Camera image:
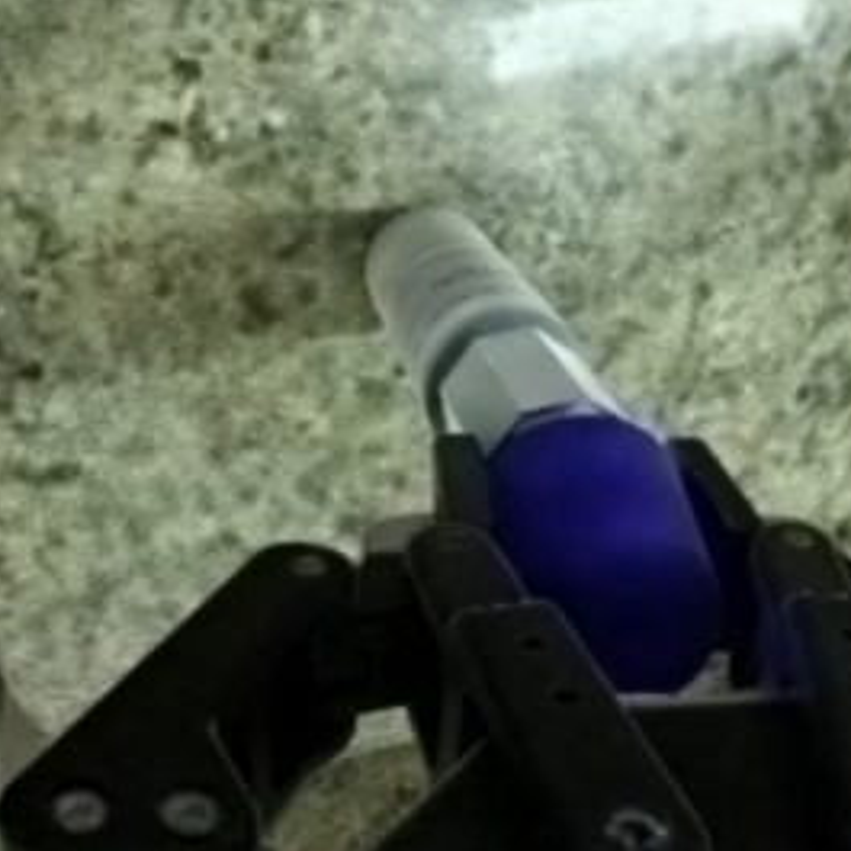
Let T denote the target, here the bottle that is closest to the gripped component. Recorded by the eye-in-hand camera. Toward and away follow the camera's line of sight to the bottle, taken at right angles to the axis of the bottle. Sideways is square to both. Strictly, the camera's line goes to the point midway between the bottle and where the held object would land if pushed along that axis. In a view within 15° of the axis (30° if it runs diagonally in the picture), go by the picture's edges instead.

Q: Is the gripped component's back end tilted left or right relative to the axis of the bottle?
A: left
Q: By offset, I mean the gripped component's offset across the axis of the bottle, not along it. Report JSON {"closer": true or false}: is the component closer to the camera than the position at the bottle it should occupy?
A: {"closer": false}
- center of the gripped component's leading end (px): x=576, y=505
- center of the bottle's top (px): x=562, y=475
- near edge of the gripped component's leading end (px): x=527, y=429
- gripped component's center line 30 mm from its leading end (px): x=605, y=631
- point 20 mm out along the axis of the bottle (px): x=602, y=538
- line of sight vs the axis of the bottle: 36°
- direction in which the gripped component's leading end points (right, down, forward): [0.05, -0.56, 0.83]
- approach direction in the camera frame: [-0.12, -0.47, 0.87]
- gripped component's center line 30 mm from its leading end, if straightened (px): x=642, y=613
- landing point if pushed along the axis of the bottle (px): x=562, y=483
